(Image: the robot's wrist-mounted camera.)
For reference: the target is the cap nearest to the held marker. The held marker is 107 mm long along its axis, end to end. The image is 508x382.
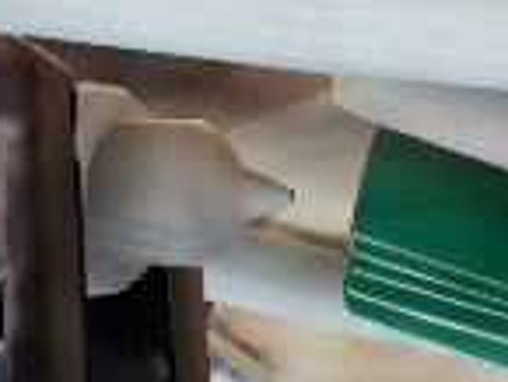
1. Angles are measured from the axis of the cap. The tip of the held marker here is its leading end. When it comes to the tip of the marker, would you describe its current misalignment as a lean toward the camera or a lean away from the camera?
Toward
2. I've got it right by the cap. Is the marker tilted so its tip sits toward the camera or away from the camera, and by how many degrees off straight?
Tip toward the camera, 14°
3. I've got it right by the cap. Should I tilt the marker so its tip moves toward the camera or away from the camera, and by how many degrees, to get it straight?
Tip away from the camera, 14°
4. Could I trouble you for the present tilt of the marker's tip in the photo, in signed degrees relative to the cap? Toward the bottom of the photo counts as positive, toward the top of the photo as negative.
-10°
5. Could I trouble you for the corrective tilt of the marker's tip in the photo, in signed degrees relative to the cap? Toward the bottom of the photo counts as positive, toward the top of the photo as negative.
+10°
